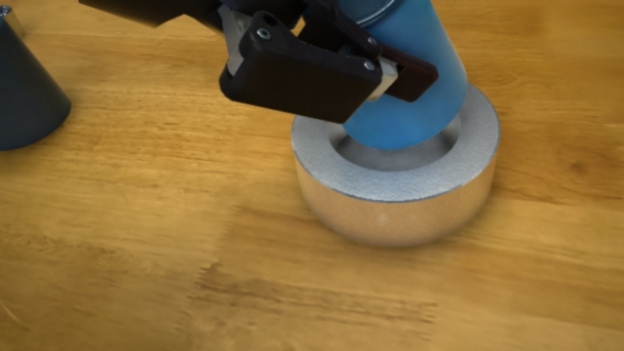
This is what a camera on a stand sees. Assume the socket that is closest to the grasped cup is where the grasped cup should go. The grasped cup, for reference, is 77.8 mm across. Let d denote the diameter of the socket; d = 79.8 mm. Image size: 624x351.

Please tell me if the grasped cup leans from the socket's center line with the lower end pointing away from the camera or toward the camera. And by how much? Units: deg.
Away, 14 deg
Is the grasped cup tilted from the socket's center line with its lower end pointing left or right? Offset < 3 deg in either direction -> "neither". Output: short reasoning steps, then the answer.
Lower end at [399, 93]
50 mm back along its center line: [374, 35]
If it were straight, that would be at [400, 17]
The difference has a component of 25.3 px left
At about 1.95 px/mm, that's 25.3 / 1.95 = 13.0 mm
Its top leans asin(13.0 / 50) = 15° that way, so its lower end points right
Answer: Right
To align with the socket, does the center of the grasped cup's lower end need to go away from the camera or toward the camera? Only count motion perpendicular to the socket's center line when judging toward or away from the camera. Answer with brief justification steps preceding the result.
Lower end at [399, 93], socket at [392, 123]
Gap along the axis ≈ 15.3 mm
Pushed straight in, it lands at [399, 113]
Its miss has a component of 10.0 px away from the camera
Scale that way ≈ 1.08 px/mm
Offset = 10.0 / 1.08 = 9.3 mm
Answer: Toward
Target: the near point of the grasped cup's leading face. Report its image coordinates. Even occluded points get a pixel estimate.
[404, 148]
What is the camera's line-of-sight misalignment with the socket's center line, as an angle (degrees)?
49 deg
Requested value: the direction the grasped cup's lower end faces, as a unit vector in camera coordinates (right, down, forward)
[0.40, 0.47, 0.79]
